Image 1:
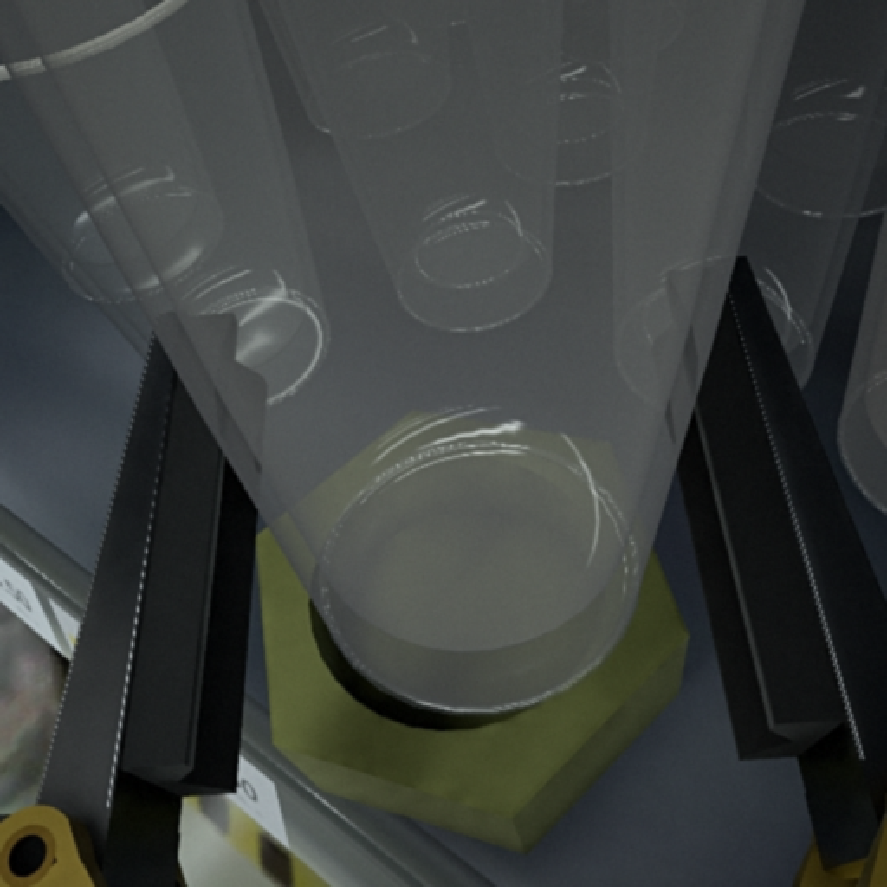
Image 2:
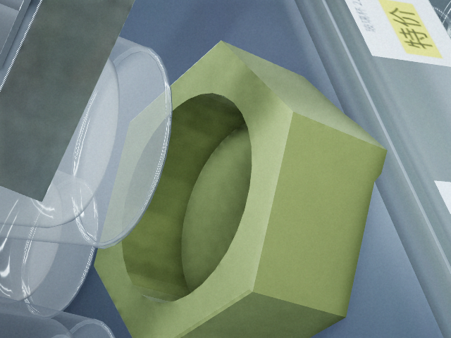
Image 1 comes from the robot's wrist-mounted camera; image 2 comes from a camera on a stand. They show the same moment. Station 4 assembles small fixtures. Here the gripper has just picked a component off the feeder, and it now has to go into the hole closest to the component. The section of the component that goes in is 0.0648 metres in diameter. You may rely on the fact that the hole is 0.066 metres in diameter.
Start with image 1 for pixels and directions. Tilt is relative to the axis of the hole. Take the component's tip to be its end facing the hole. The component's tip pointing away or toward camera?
toward
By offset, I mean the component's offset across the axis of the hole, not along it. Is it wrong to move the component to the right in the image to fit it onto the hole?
Yes
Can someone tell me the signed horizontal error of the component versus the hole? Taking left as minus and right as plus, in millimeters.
+6 mm
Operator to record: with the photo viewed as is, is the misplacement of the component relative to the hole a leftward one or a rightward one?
Rightward
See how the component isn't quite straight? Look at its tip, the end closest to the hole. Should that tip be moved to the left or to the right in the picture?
Right
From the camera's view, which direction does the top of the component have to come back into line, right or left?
Left
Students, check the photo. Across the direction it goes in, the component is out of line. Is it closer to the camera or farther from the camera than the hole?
Closer
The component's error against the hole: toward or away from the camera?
Toward
